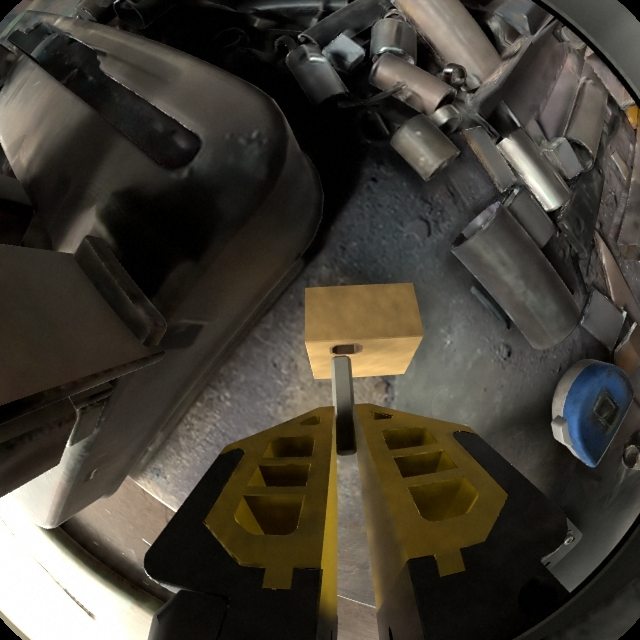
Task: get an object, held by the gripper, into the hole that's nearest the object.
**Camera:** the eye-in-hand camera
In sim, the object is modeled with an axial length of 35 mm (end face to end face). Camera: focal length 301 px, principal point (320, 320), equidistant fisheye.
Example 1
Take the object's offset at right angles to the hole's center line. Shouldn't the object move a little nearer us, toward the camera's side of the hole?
No
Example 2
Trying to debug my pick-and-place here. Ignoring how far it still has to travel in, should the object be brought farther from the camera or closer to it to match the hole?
Farther
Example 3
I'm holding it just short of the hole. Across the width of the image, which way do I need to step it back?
To the right.
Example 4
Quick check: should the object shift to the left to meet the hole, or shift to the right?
It should shift to the right.
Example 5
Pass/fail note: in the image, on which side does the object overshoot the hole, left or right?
Left
